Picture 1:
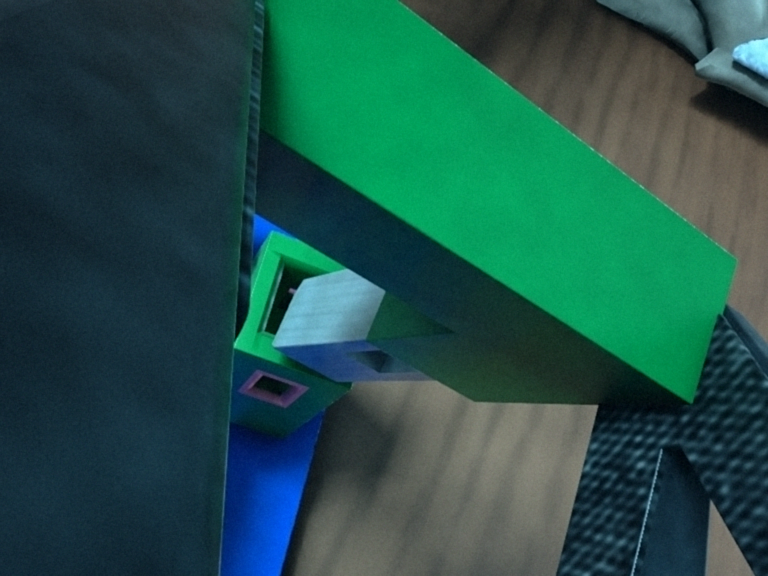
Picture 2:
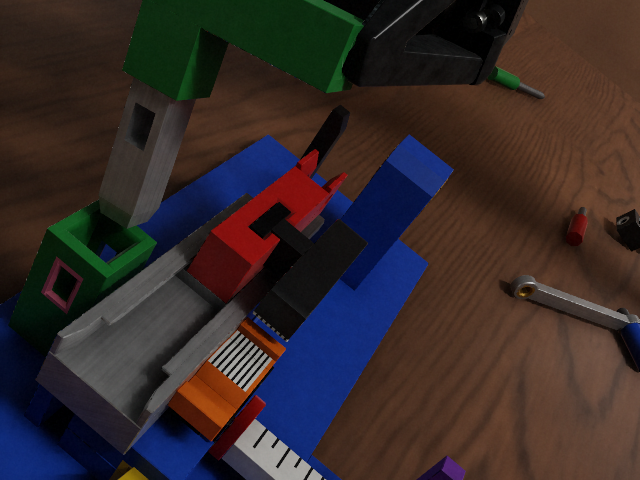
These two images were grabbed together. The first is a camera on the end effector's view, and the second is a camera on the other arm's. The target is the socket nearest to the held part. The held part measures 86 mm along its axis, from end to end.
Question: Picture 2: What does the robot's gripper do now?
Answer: Swing the held part's back end 7° to the right and 14° toward the viewer, pivoting on its lower end. Roll it 5° anticlockwise, as seen from its back end. Shift the held part 3 mm to the left and 6 mm toward the viewer. Then slide it straight in.
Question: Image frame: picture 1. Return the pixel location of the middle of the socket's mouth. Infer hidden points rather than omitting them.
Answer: [311, 308]
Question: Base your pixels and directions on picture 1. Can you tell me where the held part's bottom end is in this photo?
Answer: [307, 332]
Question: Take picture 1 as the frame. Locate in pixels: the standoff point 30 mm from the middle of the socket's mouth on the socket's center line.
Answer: [363, 250]
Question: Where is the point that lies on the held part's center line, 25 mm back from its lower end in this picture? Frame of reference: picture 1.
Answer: [372, 324]
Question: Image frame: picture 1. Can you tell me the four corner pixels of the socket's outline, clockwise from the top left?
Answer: [283, 257], [359, 286], [339, 360], [259, 331]
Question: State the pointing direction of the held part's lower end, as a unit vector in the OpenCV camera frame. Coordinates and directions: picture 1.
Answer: [-0.49, 0.10, 0.86]
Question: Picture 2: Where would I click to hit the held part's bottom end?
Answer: [124, 217]
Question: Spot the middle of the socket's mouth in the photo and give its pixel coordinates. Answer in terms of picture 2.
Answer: [104, 235]
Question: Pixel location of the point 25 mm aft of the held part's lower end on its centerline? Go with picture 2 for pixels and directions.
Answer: [146, 147]
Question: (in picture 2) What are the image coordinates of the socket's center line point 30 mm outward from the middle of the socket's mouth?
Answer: [137, 167]
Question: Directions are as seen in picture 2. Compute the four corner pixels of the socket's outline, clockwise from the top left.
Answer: [67, 229], [101, 209], [140, 240], [107, 262]
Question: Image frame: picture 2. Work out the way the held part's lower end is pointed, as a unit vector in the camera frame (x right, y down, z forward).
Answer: [-0.38, 0.84, 0.39]
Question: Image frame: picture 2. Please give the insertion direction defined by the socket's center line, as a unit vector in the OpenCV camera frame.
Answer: [-0.49, 0.66, 0.57]
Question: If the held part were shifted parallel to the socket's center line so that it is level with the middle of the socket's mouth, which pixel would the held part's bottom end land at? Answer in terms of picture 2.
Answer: [119, 227]
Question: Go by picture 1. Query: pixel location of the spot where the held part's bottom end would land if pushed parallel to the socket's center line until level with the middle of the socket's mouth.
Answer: [300, 339]
